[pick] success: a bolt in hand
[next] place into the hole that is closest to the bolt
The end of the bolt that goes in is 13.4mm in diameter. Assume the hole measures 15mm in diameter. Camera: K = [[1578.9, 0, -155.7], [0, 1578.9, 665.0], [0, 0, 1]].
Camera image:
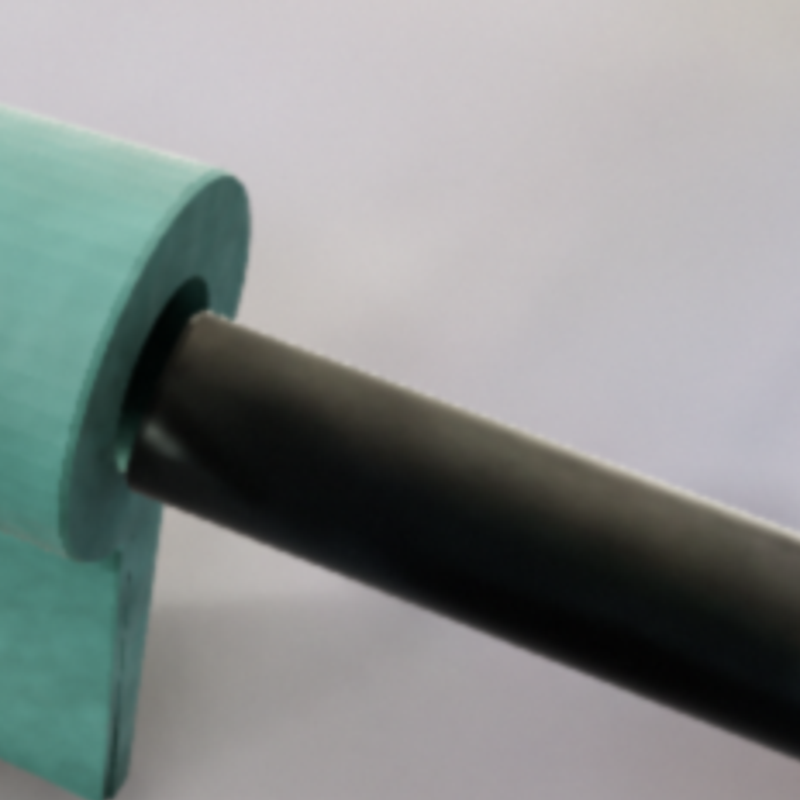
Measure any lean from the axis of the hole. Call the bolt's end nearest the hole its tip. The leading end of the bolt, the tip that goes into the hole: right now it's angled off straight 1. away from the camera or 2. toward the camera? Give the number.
2

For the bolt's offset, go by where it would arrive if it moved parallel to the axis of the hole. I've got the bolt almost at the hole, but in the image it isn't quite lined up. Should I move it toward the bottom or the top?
top

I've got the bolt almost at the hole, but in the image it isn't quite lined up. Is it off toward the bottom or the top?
bottom

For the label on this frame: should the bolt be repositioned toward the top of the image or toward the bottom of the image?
Top

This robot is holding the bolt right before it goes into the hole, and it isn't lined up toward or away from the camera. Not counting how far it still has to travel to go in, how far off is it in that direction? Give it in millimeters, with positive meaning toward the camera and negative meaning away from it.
+4.9 mm
